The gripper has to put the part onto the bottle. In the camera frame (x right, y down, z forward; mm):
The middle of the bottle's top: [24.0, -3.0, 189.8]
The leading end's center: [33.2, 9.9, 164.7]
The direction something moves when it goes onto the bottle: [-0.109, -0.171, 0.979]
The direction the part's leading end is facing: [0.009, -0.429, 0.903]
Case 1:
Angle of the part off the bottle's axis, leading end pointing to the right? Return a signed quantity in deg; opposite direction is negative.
6.5

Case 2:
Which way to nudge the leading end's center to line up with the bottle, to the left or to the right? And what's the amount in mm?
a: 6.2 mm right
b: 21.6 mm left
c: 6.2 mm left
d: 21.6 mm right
c

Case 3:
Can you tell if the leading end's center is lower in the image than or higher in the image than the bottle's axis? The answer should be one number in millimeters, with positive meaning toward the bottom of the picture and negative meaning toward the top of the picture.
8.5

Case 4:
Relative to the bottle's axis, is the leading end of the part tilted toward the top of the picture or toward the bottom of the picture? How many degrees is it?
up, 15.5 degrees
